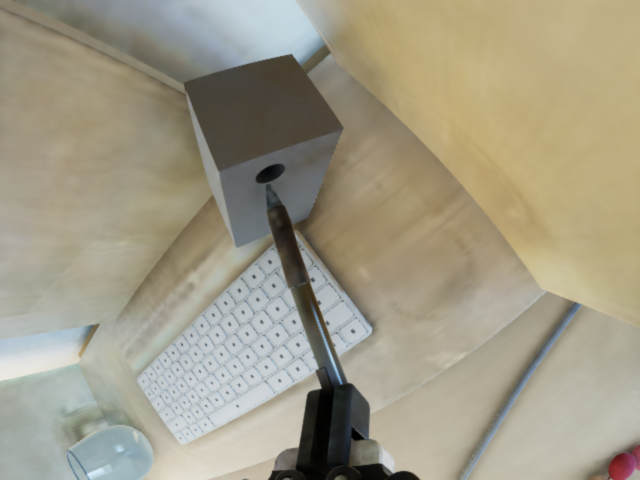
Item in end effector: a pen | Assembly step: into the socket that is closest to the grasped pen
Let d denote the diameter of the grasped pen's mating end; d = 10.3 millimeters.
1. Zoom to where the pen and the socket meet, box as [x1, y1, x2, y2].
[220, 140, 350, 270]
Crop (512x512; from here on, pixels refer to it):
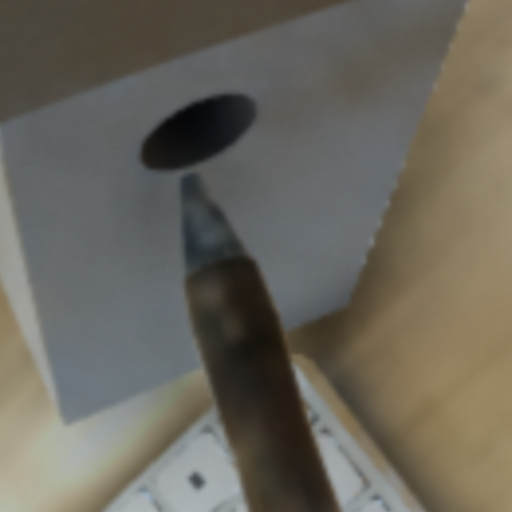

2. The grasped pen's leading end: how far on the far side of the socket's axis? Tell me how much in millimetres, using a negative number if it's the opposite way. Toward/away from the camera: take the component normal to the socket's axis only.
5

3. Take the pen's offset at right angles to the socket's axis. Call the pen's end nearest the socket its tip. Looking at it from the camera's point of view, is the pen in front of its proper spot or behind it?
behind

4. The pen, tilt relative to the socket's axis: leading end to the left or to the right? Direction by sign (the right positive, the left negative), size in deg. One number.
8.3

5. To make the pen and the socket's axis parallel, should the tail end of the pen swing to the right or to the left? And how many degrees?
8.3° right

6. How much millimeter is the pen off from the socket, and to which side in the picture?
3 mm to the left

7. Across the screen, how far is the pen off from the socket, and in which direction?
3 mm to the left

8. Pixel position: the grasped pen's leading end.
(189, 176)

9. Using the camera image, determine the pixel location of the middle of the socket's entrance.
(199, 133)

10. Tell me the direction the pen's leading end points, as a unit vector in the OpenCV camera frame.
[-0.33, -0.93, 0.19]

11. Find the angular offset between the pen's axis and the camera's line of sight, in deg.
66.2

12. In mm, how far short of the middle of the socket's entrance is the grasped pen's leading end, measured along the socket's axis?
2 mm

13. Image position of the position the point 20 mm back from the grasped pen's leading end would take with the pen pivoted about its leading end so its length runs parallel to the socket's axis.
(260, 316)

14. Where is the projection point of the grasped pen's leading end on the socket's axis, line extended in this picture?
(206, 147)
